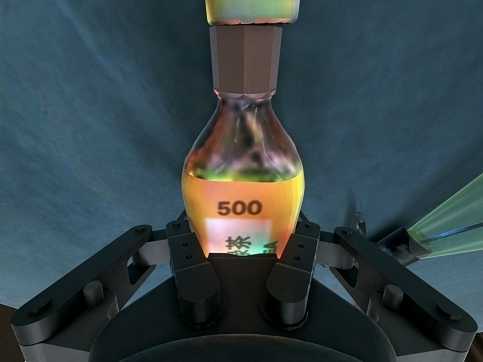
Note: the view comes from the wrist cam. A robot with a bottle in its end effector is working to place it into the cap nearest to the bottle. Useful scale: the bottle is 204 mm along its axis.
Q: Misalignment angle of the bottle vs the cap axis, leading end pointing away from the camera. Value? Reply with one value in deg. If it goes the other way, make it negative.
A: +1

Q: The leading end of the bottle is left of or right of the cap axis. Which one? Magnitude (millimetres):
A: left, 2.5 mm

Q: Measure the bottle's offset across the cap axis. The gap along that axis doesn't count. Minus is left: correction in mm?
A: 2.5 mm
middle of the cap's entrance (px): (252, 24)
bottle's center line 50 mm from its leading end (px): (243, 147)
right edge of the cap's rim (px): (291, 23)
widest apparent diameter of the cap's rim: 78 px
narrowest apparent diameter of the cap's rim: 3 px
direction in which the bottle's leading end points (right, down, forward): [0.01, -0.81, -0.59]
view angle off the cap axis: 88°
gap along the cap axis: 0.7 mm
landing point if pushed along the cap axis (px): (245, 25)
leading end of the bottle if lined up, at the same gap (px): (252, 27)
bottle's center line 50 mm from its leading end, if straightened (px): (246, 146)
